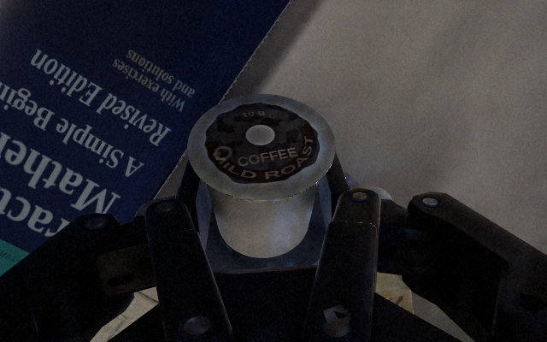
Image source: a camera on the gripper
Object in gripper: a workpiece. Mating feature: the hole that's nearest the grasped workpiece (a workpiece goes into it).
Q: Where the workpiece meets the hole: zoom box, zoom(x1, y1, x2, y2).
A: zoom(100, 60, 370, 330)
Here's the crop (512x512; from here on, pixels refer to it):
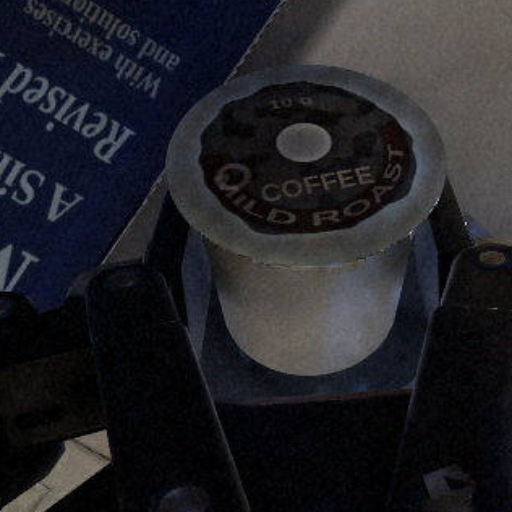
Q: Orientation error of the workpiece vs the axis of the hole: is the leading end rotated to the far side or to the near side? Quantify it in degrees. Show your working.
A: Leading end at x=309, y=303
30 mm back along its center line: x=307, y=211
If it were straight, that would be at x=298, y=216
The difference has a component of 4.0 px to the far side
At about 4.04 px/mm, that's 4.0 / 4.04 = 1.0 mm
Its tail end leans asin(1.0 / 30) = 2° that way, so its leading end points to the near side
So: 2° to the near side
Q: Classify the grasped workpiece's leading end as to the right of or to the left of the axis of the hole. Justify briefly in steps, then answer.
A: Leading end at x=309, y=303, hole at x=338, y=309
Gap along the axis ≈ 3.9 mm
Pushed straight in, it lands at x=310, y=313
Its miss has a component of 27.3 px left
Scale that way ≈ 4.57 px/mm
Offset = 27.3 / 4.57 = 6.0 mm
So: Left
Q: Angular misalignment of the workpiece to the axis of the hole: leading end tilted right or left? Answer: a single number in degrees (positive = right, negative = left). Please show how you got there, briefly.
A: Leading end at x=309, y=303
30 mm back along its center line: x=307, y=211
If it were straight, that would be at x=298, y=216
The difference has a component of 9.6 px right
At about 5.22 px/mm, that's 9.6 / 5.22 = 1.8 mm
Its tail end leans asin(1.8 / 30) = 3° that way, so its leading end points left
So: -3
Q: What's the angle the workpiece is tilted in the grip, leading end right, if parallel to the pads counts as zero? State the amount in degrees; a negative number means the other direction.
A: -2
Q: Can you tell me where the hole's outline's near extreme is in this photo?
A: x=349, y=406
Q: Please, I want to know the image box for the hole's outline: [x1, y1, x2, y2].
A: [231, 226, 444, 406]
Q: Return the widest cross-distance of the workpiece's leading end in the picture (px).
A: 173
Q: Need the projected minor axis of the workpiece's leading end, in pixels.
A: 141
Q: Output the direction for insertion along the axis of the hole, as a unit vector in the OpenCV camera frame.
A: [0.06, 0.63, 0.77]
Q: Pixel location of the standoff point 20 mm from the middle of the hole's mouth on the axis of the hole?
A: x=333, y=255
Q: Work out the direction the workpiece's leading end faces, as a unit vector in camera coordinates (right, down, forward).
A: [0.00, 0.66, 0.75]
